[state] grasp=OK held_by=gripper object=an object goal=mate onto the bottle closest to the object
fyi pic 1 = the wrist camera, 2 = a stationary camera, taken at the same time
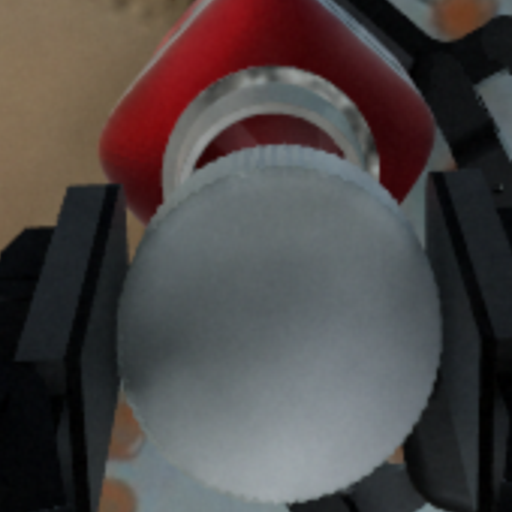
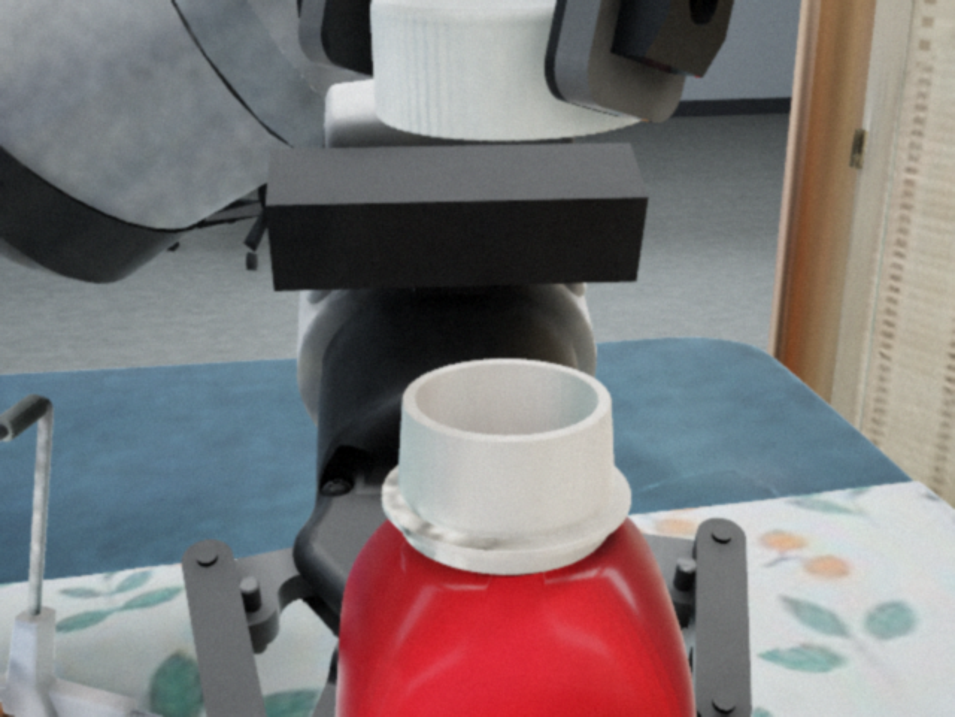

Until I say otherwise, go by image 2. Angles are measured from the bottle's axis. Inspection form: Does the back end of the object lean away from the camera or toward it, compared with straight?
The back end leans 3° toward the camera.
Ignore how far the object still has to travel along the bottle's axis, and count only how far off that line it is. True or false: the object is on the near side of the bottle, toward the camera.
False
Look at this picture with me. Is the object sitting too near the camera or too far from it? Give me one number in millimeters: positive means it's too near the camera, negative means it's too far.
-1.4 mm
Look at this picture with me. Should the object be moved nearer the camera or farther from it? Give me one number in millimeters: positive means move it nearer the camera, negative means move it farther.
+1.4 mm
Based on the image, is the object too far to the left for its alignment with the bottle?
No
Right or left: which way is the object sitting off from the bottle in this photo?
right
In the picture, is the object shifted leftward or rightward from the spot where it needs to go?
It's shifted rightward.
